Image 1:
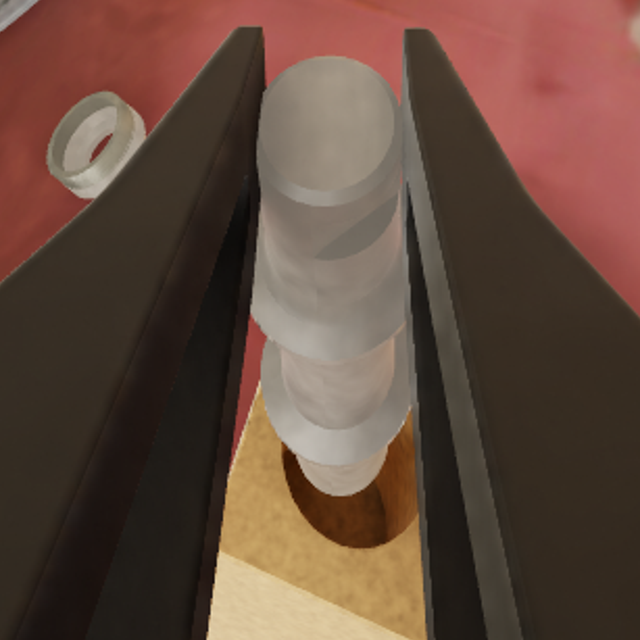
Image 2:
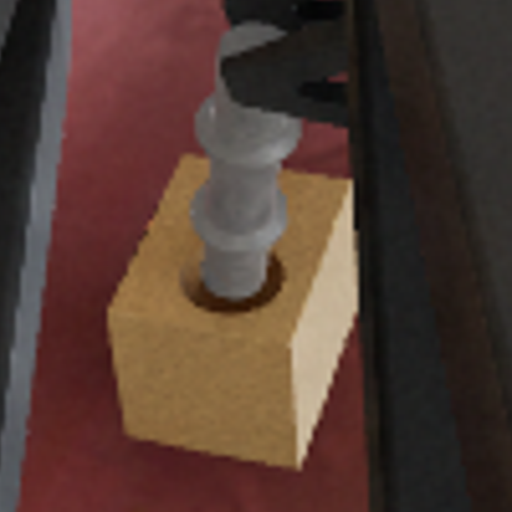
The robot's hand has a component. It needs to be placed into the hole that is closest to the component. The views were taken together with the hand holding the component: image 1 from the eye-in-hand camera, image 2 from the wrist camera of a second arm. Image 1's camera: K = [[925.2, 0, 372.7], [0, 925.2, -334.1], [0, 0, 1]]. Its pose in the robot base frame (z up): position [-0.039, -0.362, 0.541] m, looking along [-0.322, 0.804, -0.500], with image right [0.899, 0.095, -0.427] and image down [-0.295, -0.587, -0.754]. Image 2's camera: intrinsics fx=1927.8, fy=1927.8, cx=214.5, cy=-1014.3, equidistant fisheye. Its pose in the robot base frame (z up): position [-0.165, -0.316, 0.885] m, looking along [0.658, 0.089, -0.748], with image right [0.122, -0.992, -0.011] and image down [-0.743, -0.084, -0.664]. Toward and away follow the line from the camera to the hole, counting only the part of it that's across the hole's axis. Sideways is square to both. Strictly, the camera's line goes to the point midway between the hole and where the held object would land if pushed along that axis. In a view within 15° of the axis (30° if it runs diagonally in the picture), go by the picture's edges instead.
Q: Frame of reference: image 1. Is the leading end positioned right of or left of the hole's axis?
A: left

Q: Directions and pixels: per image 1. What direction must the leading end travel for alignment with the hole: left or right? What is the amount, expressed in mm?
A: right, 3.1 mm

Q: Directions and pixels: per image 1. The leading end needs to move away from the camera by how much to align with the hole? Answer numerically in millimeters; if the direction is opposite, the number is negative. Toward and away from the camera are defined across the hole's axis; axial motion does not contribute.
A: 2.6

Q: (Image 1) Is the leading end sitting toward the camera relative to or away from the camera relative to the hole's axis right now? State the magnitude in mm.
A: toward, 2.6 mm

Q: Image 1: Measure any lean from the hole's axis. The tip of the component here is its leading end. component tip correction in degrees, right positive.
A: -7.9

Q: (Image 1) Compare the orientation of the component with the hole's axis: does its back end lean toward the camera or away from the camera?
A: toward

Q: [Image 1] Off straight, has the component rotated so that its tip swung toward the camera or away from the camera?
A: Away from the camera
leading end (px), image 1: (341, 436)
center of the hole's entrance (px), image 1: (357, 447)
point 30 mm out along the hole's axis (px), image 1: (396, 366)
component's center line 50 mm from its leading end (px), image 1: (336, 322)
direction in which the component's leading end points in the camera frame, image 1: [-0.01, 0.81, 0.59]
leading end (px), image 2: (233, 274)
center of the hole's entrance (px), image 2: (231, 277)
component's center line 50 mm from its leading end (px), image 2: (242, 177)
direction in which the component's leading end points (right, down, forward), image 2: [-0.04, 0.92, 0.39]
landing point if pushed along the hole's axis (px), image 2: (234, 288)
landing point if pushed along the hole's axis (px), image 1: (335, 450)
